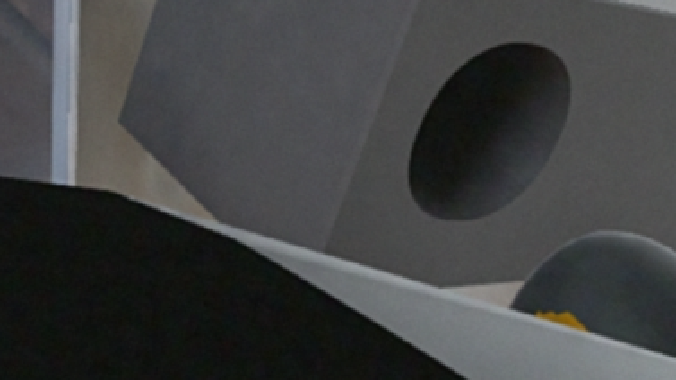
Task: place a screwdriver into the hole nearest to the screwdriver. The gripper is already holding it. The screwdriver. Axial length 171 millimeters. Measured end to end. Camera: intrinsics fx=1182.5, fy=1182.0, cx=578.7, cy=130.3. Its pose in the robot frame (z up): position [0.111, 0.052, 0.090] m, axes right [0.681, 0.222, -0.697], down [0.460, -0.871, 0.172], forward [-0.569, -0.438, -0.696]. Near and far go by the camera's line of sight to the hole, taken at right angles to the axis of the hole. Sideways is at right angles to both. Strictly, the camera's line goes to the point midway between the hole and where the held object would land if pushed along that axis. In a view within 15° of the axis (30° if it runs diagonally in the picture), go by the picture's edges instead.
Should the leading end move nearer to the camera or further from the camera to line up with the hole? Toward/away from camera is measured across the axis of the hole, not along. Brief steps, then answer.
Leading end at (549, 285), hole at (493, 134)
Gap along the axis ≈ 21.0 mm
Pushed straight in, it lands at (381, 150)
Its miss has a component of 79.0 px nearer to the camera
Scale that way ≈ 7.34 px/mm
Offset = 79.0 / 7.34 = 10.8 mm
Answer: further

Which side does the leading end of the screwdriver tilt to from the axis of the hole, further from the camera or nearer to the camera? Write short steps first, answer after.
Leading end at (549, 285)
10 mm back along its center line: (645, 374)
If it were straight, that would be at (646, 362)
The difference has a component of 7.5 px further from the camera
At about 6.32 px/mm, that's 7.5 / 6.32 = 1.2 mm
Its back end leans asin(1.2 / 10) = 7° that way, so its leading end points nearer to the camera
Answer: nearer

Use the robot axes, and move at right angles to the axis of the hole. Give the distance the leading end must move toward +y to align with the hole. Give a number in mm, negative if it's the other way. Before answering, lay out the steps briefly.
Move toward the bottom of the picture ≈ -7.1 mm, along [0.00, -0.79, 0.61]
Move further from the camera ≈ 10.8 mm, along [0.00, -0.61, -0.79]
y: -7.1 × -0.79 + 10.8 × -0.61 = -1.0 mm
Answer: -1.0

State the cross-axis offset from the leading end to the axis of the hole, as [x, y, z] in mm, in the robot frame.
[0.0, -1.0, -12.8]

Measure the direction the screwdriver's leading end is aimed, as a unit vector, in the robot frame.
[-0.99, 0.13, 0.05]

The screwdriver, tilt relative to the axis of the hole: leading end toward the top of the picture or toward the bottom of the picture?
up

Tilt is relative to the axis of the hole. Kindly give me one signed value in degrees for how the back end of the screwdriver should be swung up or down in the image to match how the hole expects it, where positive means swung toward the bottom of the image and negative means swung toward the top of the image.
-4°

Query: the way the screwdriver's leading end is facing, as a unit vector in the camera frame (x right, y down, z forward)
[-0.68, -0.56, 0.47]
